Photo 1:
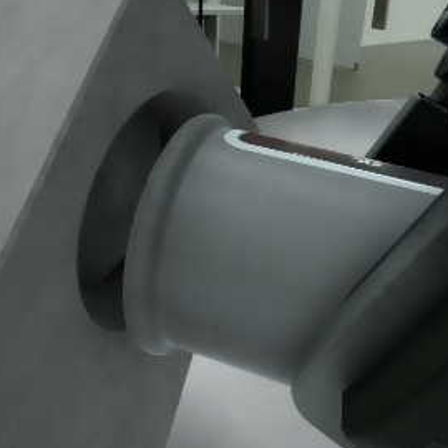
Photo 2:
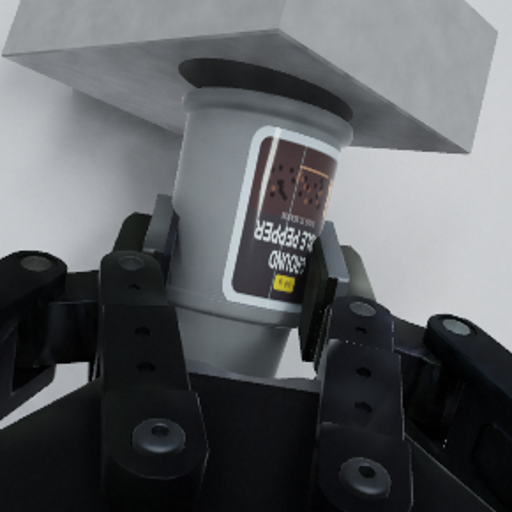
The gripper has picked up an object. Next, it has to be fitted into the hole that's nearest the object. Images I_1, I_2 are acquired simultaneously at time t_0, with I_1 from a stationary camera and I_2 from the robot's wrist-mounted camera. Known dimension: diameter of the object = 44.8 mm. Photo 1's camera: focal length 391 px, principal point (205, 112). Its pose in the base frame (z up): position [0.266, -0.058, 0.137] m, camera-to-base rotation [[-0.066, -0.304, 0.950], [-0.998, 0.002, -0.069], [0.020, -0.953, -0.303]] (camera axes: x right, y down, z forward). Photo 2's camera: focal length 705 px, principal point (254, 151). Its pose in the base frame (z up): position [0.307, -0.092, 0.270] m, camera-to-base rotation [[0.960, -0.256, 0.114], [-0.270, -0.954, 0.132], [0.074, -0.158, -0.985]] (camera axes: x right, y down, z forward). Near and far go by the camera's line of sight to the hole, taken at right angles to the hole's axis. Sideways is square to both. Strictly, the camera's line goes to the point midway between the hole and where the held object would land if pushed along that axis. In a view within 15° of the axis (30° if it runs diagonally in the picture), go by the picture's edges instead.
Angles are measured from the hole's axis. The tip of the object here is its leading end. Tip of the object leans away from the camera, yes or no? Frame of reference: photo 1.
No

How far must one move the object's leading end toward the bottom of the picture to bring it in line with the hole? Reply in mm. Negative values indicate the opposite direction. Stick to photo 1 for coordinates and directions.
-2.1

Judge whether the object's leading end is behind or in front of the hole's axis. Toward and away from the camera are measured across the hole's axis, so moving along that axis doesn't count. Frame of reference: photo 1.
behind

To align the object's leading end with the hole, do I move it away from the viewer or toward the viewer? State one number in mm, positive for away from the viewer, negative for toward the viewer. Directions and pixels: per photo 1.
-4.5
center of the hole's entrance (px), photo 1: (164, 205)
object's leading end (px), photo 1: (185, 223)
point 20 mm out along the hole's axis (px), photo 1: (261, 235)
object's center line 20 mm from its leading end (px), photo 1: (284, 253)
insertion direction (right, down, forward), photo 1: [-0.89, -0.16, 0.43]
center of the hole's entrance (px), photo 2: (264, 94)
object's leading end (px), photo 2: (268, 112)
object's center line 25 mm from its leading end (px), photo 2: (247, 206)
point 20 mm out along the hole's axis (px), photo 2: (243, 169)
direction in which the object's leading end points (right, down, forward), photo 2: [0.22, -0.96, 0.15]
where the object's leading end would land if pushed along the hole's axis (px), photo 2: (272, 100)
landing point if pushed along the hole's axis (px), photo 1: (171, 218)

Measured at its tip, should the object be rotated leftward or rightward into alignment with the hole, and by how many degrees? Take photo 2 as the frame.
Rightward, 3°

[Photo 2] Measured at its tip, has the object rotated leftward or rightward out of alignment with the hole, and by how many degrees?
Leftward, 3°
